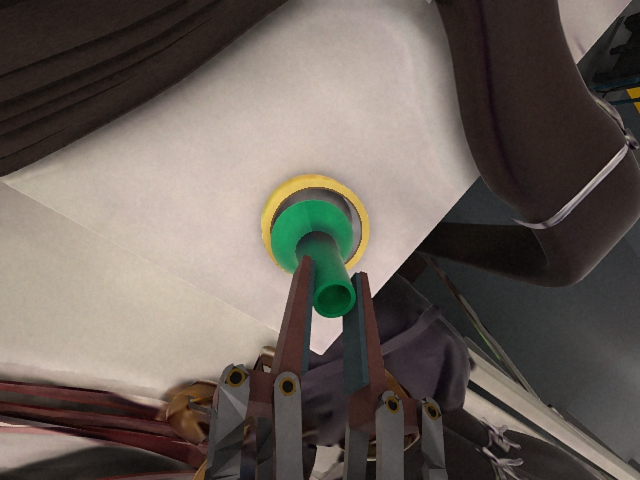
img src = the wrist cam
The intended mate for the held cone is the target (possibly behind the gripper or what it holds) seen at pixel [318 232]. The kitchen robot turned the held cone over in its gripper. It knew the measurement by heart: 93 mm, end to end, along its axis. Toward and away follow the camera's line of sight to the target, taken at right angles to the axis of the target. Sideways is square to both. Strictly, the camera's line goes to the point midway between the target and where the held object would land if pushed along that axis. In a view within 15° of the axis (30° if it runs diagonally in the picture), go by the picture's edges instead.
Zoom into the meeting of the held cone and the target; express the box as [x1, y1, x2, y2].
[210, 130, 410, 330]
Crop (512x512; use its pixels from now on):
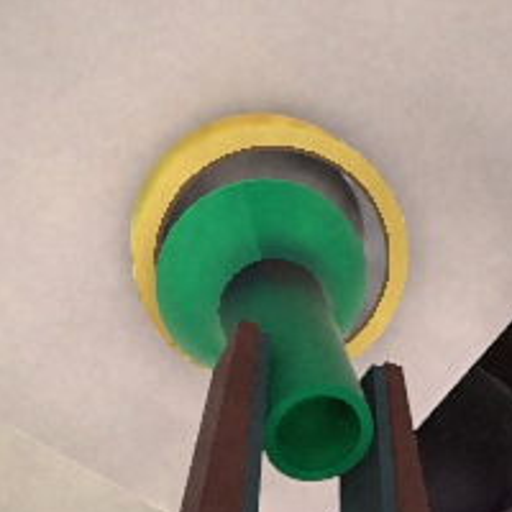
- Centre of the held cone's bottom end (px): [262, 282]
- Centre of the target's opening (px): [276, 262]
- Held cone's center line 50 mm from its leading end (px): [285, 349]
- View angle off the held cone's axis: 21.5 degrees
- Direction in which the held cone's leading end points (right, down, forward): [-0.15, -0.34, 0.93]
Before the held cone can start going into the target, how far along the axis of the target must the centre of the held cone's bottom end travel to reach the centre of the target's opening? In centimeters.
Hard to tell from this far: probably 0 to 2 cm. A closer look would settle it.
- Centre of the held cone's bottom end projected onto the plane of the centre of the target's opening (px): [258, 273]
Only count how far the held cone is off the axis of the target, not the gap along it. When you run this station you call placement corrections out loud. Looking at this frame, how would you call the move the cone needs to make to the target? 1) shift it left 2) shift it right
2
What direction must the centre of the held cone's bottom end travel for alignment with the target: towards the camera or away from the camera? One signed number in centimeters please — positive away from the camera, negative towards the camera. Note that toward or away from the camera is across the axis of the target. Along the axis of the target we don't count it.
-0.1
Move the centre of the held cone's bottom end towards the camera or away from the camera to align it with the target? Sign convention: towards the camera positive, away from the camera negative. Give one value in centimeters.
0.1
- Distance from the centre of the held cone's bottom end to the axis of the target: 0.7 cm
